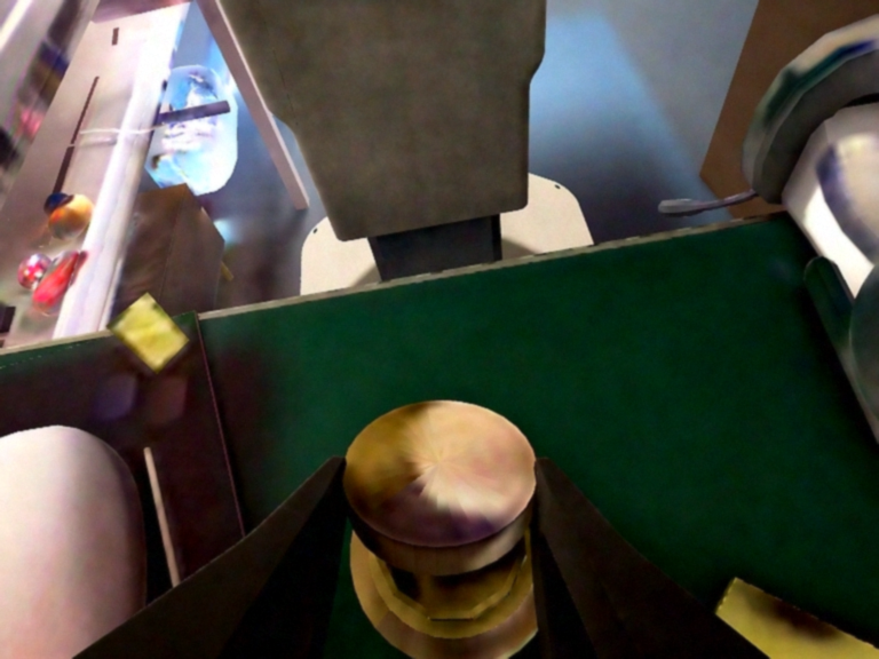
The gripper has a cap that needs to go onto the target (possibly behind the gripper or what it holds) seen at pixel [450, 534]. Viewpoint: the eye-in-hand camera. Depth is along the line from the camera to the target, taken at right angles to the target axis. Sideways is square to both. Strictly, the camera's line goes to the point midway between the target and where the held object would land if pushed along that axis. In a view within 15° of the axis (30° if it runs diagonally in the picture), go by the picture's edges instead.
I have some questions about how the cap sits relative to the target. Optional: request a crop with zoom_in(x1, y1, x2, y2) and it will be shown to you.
zoom_in(280, 309, 630, 659)
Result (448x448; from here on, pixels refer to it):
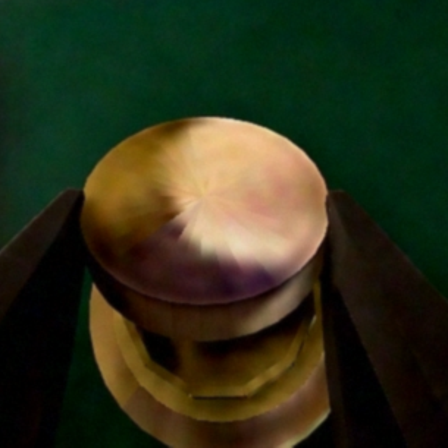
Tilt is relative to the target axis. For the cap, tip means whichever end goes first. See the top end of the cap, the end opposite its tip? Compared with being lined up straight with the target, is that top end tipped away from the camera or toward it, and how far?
Away from the camera, 21 degrees.
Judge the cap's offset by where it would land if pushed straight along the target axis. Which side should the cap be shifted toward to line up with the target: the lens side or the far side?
the lens side
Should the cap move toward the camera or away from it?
toward
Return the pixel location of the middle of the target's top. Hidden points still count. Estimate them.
(217, 288)
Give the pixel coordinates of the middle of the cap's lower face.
(205, 232)
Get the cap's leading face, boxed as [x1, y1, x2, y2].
[85, 150, 325, 341]
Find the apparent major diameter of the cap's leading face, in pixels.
241
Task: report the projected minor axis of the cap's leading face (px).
189
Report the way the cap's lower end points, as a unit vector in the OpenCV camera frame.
[0.02, 0.85, 0.53]
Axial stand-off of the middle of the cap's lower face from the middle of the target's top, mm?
Hard to tell when looking along the axis: roughly 0 to 14 mm. A look from the side would help.
